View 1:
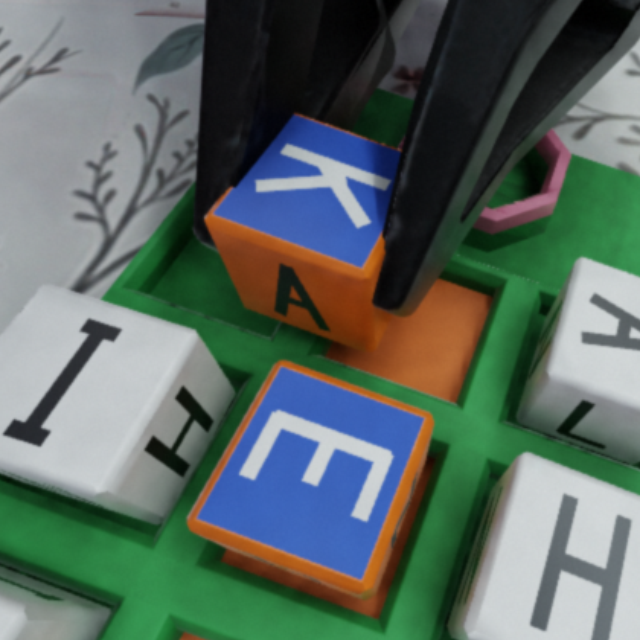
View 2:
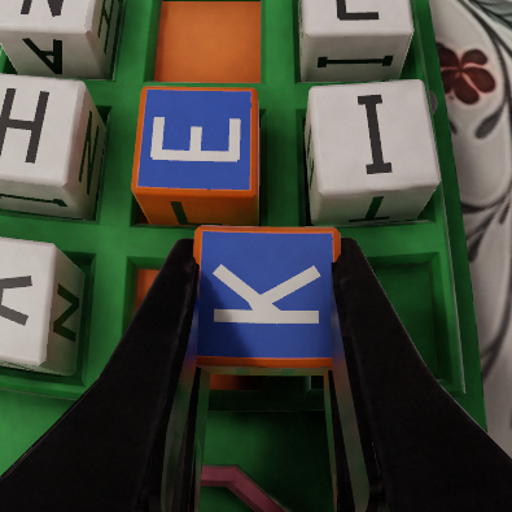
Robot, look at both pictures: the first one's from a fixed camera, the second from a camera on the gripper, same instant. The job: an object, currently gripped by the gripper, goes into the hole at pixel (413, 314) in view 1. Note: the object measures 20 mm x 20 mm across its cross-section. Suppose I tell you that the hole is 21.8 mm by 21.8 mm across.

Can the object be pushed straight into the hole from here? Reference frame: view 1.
Not yet. Shift the object 0.011 m right and 0.004 m closer to the camera. Then push it straight in.
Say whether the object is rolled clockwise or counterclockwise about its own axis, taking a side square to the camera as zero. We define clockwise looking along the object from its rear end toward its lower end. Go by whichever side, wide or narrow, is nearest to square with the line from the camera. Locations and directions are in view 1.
Clockwise
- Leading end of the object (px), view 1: (338, 277)
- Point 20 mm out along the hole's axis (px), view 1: (420, 237)
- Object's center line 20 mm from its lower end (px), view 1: (323, 184)
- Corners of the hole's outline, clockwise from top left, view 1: (372, 233), (505, 279), (460, 406), (309, 353)
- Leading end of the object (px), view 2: (265, 316)
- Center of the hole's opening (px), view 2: (194, 326)
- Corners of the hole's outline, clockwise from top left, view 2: (128, 257), (266, 261), (267, 394), (120, 388)
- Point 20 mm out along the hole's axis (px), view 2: (180, 307)
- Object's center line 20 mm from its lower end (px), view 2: (266, 294)
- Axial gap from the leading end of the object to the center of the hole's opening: 0.005 m
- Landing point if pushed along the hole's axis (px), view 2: (266, 320)
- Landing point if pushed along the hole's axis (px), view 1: (340, 295)
